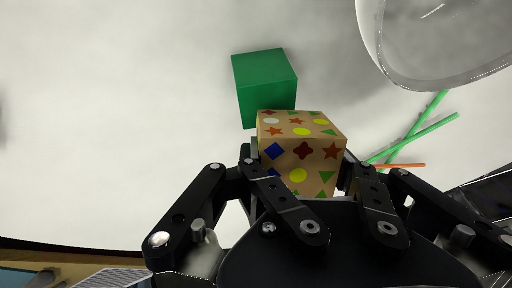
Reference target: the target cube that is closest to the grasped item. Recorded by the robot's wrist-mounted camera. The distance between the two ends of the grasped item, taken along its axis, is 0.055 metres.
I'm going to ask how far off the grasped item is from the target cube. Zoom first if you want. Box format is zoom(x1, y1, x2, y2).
zoom(170, 30, 380, 240)
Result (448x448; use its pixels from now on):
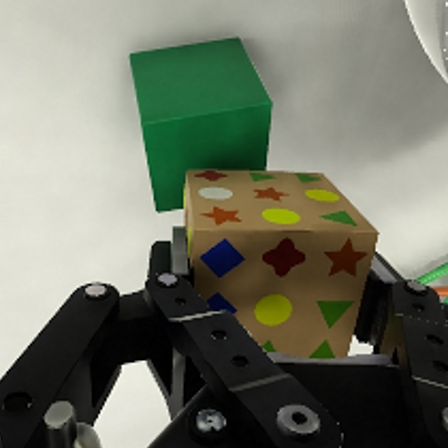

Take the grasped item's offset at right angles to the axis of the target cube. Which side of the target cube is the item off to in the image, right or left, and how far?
Right, 6.3 mm

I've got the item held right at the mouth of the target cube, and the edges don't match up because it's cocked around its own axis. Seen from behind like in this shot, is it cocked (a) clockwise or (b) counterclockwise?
a

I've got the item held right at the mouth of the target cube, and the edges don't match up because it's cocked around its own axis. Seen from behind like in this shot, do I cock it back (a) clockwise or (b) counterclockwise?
b

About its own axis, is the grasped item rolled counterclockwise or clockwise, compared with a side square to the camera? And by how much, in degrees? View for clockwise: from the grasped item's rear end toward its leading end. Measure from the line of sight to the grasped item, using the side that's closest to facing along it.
clockwise, 23 deg

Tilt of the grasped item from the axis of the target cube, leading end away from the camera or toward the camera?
away

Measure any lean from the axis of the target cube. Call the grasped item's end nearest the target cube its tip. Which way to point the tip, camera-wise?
Toward the camera.

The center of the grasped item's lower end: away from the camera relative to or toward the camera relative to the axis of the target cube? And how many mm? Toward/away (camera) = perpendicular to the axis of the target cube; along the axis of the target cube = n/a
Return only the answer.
away, 24.3 mm

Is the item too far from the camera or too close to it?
Too far from the camera, by 24.3 mm.

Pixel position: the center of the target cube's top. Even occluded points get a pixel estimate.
(209, 163)

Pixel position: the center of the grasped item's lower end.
(248, 231)

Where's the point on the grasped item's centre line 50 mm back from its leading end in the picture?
(271, 300)

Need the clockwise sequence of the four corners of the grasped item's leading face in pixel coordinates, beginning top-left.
(186, 167), (323, 171), (301, 286), (181, 284)

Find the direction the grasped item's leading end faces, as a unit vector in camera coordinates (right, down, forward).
[-0.02, -0.46, 0.89]

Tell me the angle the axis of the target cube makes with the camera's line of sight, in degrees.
43 deg

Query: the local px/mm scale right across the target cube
2.5

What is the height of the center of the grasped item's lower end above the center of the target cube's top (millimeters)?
19.7 mm

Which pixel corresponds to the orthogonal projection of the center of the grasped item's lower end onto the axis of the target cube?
(220, 198)

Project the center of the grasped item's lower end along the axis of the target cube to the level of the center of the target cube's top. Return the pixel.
(236, 197)

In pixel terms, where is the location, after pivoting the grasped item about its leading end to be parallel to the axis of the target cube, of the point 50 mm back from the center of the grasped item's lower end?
(285, 339)
